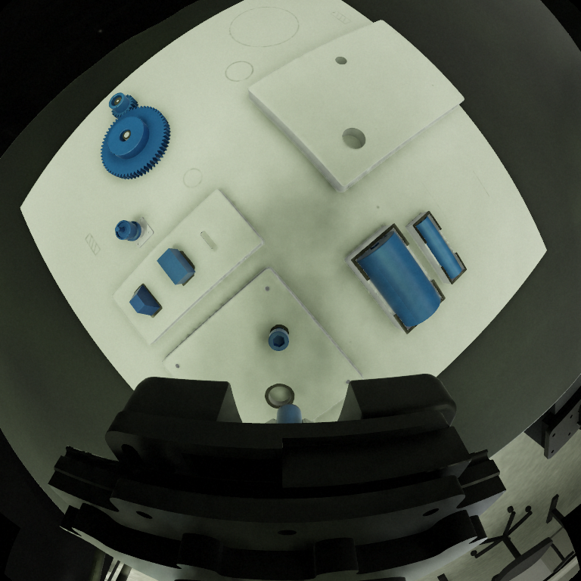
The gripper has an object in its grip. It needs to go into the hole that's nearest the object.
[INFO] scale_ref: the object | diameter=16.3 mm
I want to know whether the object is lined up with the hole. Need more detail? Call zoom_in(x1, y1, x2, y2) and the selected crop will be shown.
zoom_in(230, 360, 330, 460)
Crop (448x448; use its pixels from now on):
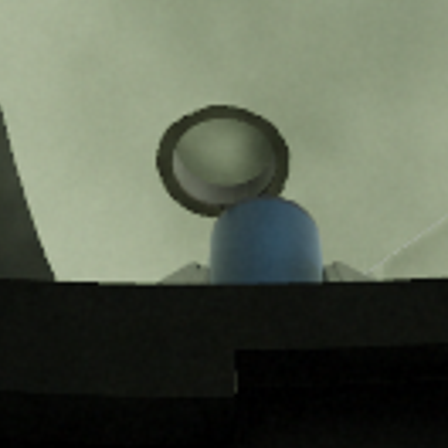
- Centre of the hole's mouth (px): (224, 163)
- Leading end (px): (265, 242)
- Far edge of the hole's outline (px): (223, 207)
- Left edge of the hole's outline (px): (172, 162)
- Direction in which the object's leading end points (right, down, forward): [-0.01, -0.02, 1.00]
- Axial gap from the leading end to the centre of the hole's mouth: 24.3 mm
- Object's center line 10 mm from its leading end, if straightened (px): (265, 279)
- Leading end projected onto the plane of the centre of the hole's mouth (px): (264, 165)
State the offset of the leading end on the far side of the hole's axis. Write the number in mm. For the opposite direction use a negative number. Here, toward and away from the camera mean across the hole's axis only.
+0.2
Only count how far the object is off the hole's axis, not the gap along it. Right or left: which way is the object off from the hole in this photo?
It's off to the right.
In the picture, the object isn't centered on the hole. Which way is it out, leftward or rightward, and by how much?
Rightward, 6.6 mm
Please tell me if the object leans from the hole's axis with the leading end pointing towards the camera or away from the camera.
Away
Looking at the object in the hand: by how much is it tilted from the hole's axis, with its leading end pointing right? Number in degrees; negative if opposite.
+0.1
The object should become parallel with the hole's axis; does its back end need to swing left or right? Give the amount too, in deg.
Right, 0.1°
